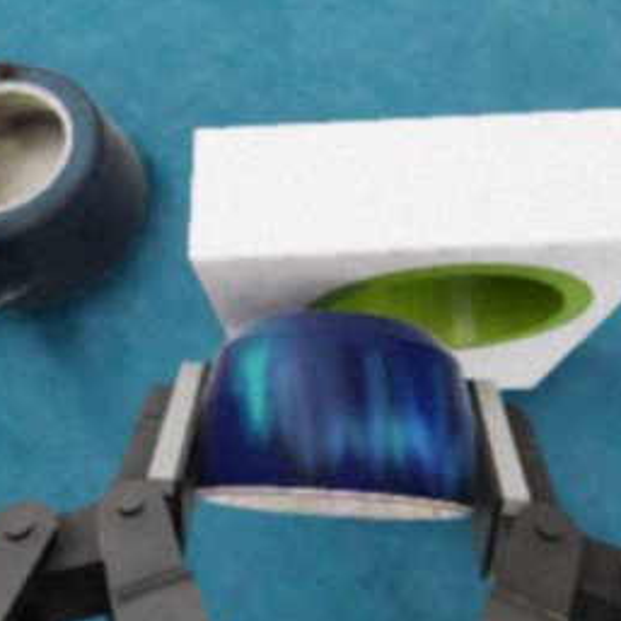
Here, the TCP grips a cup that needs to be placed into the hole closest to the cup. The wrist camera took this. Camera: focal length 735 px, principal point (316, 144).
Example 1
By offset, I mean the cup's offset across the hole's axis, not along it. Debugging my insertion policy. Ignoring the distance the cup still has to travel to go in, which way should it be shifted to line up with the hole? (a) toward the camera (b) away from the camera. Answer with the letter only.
b
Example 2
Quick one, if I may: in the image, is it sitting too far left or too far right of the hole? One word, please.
left
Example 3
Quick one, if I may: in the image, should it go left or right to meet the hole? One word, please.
right
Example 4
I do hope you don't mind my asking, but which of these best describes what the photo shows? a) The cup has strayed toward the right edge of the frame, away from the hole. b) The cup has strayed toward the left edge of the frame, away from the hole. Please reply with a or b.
b
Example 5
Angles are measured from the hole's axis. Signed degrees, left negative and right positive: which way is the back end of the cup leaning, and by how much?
-6°
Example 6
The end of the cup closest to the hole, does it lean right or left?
It leans right.
